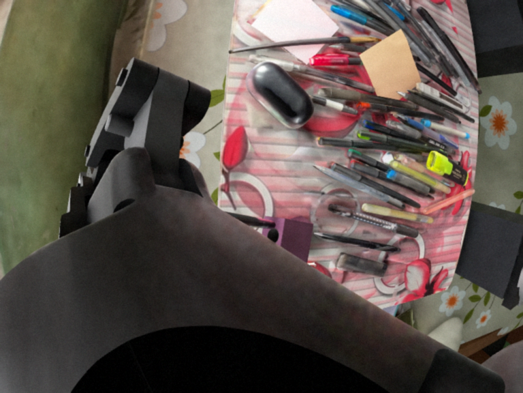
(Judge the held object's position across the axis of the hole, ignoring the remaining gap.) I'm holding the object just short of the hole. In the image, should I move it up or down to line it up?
down

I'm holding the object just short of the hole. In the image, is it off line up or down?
up

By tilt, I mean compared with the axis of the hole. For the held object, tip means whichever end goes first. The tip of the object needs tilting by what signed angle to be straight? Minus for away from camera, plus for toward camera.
-2.8°
